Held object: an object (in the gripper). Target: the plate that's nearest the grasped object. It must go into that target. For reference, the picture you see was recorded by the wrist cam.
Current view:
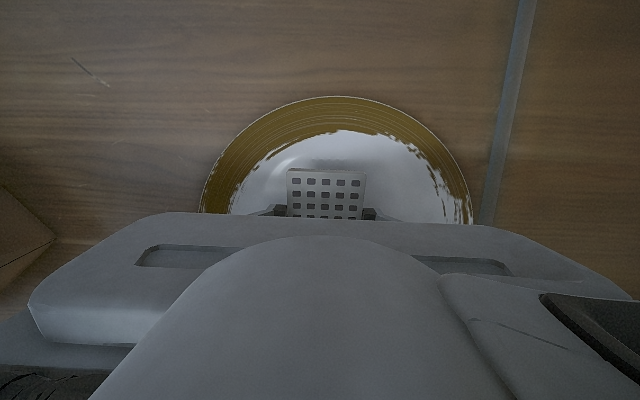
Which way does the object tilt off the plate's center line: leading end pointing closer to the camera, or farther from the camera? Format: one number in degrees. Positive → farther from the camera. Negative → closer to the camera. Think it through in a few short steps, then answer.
Leading end at (324, 216)
10 mm back along its center line: (324, 222)
If it were straight, that would be at (324, 219)
The difference has a component of 2.8 px farther from the camera
At about 1.23 px/mm, that's 2.8 / 1.23 = 2.3 mm
Its rear end leans asin(2.3 / 10) = 13° that way, so its leading end points closer to the camera
Answer: -13
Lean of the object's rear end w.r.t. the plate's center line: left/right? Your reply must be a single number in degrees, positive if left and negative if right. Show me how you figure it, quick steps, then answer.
Leading end at (324, 216)
10 mm back along its center line: (324, 222)
If it were straight, that would be at (324, 219)
The difference has a component of 0.5 px left
At about 1.28 px/mm, that's 0.5 / 1.28 = 0.4 mm
Its rear end leans asin(0.4 / 10) = 2° that way, so its leading end points right
Answer: 2
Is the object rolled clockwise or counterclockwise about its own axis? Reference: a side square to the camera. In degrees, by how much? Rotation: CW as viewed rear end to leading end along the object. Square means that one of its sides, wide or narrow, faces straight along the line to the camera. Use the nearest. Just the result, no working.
clockwise, 1°
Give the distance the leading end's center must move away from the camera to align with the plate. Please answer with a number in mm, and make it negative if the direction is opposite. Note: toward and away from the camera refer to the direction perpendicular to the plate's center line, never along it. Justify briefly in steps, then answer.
Leading end at (324, 216), plate at (333, 243)
Gap along the axis ≈ 23.1 mm
Pushed straight in, it lands at (324, 209)
Its miss has a component of 34.6 px closer to the camera
Scale that way ≈ 1.01 px/mm
Offset = 34.6 / 1.01 = 34.3 mm
Answer: 34.3
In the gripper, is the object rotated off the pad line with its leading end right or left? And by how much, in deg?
Hard to tell from this view: probably between 37° left and 14° right. I'd look again from closer, or from another side.
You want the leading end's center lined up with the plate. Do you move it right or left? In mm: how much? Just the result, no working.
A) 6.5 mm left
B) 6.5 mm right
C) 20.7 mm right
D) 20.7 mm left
B
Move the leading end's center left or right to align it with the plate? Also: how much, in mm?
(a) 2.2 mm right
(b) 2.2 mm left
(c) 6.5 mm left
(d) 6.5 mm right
d
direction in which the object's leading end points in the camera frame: [0.03, -0.43, 0.90]
